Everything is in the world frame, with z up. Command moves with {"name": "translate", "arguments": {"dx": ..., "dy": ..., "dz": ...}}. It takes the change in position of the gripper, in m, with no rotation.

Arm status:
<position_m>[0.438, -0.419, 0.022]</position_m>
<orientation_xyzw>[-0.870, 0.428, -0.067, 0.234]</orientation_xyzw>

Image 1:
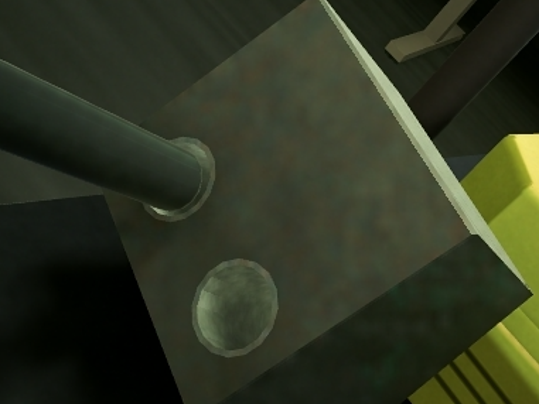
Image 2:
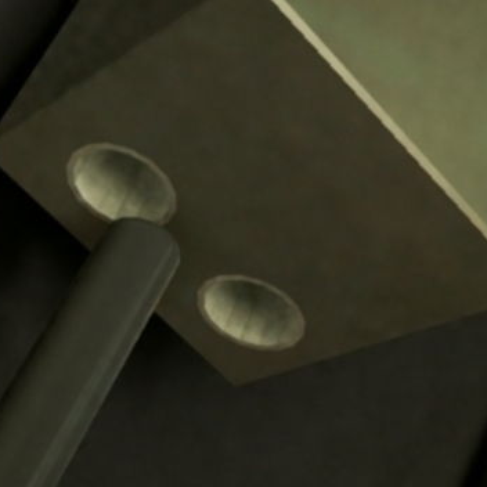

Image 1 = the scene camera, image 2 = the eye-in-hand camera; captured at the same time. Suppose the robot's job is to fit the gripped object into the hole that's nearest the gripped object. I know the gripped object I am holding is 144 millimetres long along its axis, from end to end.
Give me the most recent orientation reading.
[-0.870, 0.428, -0.067, 0.234]
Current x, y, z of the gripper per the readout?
[0.438, -0.419, 0.022]
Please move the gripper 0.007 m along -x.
{"name": "translate", "arguments": {"dx": -0.007, "dy": 0.000, "dz": 0.000}}
